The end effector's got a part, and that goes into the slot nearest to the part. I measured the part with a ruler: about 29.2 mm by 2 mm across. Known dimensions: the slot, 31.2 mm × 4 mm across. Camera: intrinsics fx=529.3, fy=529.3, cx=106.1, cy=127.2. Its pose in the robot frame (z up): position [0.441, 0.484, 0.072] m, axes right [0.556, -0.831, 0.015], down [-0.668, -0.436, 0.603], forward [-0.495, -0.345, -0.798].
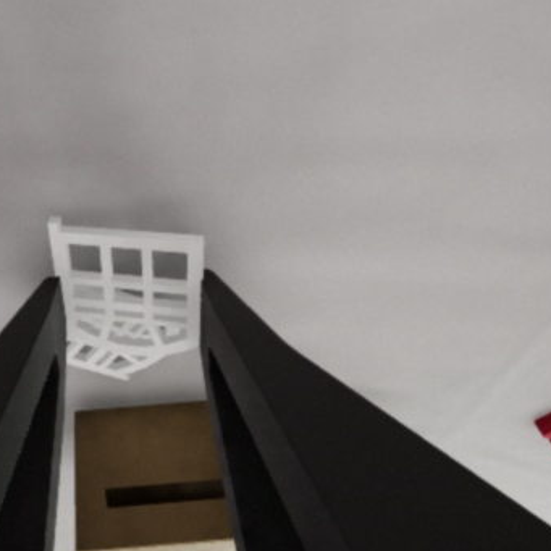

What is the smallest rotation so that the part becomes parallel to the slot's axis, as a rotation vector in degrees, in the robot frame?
[5, -7, 0]
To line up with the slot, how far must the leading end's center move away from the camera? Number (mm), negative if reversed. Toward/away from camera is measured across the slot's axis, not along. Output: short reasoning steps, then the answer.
Leading end at [132, 351], slot at [169, 493]
Gap along the axis ≈ 40.3 mm
Pushed straight in, it lands at [137, 434]
Its miss has a component of 57.6 px farther from the camera
Scale that way ≈ 4.4 px/mm
Offset = 57.6 / 4.4 = 13.1 mm
Answer: -13.1
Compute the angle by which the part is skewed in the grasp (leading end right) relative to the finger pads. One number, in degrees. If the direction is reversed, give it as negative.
0
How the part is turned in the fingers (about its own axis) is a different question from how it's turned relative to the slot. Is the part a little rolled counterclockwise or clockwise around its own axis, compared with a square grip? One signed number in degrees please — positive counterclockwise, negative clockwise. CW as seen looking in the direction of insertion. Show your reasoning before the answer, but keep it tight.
Across its leading end, its midline runs from [98, 347] to [167, 355]
Square in the fingers, that would run from [97, 353] to [166, 350]
So it's rolled about 11° clockwise
Answer: -11
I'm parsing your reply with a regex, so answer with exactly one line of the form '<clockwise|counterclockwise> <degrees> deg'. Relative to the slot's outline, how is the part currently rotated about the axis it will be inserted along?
clockwise 13 deg
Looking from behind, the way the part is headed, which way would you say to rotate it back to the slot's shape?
Counterclockwise.
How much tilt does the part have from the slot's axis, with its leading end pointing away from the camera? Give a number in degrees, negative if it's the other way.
-9
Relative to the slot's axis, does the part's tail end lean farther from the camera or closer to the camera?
Farther
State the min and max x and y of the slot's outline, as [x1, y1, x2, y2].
[104, 478, 235, 508]
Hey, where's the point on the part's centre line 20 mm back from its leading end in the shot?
[127, 283]
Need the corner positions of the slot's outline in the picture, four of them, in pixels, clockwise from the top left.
[104, 488], [231, 478], [235, 497], [105, 508]
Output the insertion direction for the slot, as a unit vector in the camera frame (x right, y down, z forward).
[0.06, 0.80, 0.60]
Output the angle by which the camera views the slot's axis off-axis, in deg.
18
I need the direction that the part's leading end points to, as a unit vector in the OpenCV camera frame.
[0.07, 0.88, 0.47]
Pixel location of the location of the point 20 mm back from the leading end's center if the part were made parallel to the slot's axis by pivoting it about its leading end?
[128, 295]
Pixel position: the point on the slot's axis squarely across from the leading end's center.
[170, 415]
